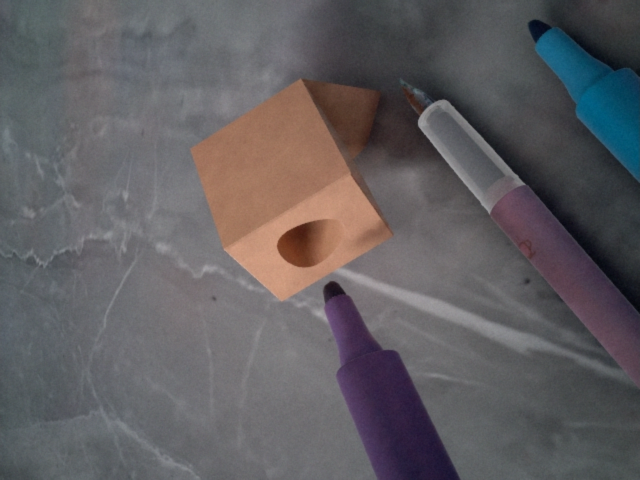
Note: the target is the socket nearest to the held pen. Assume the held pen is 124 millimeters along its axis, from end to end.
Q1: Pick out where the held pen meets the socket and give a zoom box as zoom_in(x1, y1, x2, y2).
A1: zoom_in(180, 150, 510, 480)
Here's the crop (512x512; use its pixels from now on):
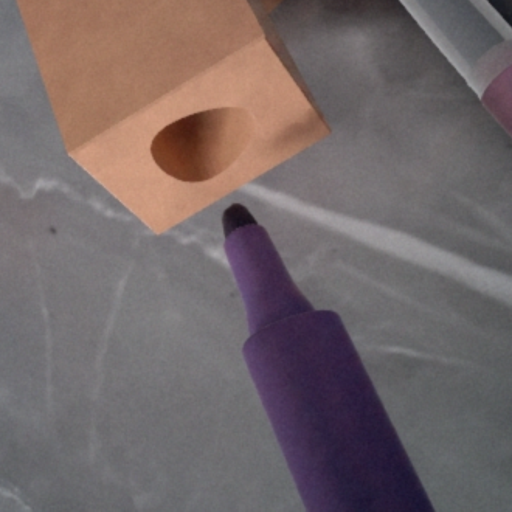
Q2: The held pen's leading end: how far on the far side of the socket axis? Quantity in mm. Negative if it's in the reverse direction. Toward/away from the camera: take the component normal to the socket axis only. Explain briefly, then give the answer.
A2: Leading end at (231, 203), socket at (203, 144)
Gap along the axis ≈ 9.2 mm
Pushed straight in, it lands at (213, 161)
Its miss has a component of 19.7 px away from the camera
Scale that way ≈ 3.73 px/mm
Offset = 19.7 / 3.73 = 5.3 mm
Final answer: +5.3
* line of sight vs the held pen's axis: 55°
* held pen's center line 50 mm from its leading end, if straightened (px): (356, 487)
